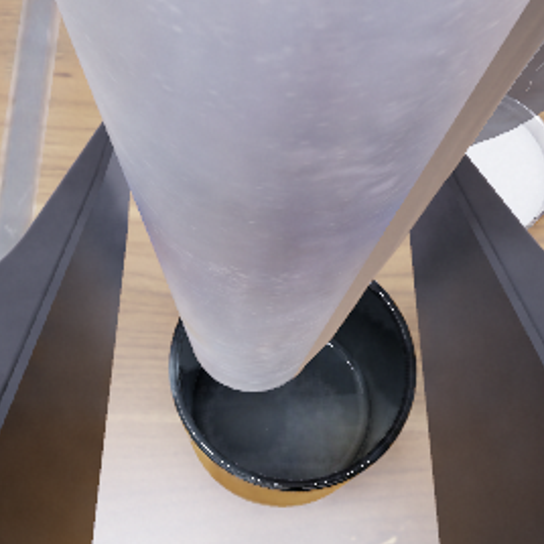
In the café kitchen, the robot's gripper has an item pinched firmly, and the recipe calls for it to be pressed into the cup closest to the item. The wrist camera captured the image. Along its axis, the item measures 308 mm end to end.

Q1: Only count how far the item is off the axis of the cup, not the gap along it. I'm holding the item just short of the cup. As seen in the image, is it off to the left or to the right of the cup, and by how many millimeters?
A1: To the left, 14.4 mm

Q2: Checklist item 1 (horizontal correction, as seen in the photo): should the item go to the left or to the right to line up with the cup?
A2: Right

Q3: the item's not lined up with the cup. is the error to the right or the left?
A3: to the left

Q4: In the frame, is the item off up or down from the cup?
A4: up

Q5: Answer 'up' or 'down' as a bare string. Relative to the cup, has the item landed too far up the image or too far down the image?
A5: up

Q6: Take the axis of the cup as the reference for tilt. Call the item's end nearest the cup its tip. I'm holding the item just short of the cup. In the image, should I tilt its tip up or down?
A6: Down
